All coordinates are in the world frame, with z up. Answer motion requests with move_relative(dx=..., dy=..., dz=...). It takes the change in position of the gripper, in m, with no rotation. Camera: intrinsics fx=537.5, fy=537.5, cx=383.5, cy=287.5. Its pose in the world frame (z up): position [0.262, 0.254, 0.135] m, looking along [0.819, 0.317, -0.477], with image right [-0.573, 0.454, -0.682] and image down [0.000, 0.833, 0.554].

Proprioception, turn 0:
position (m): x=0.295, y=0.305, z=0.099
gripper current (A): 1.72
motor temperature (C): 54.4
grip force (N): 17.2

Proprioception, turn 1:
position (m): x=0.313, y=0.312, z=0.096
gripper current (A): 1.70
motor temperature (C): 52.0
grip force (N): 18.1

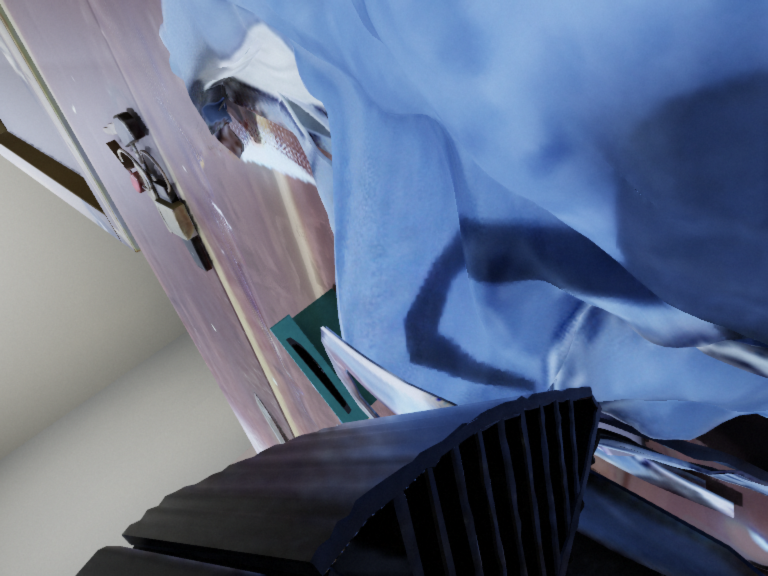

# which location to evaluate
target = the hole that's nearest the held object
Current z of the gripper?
0.096
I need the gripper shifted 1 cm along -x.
move_relative(dx=-0.010, dy=0.000, dz=0.000)
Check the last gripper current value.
1.70 A
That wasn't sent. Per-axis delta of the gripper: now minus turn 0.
x=0.018, y=0.007, z=-0.003
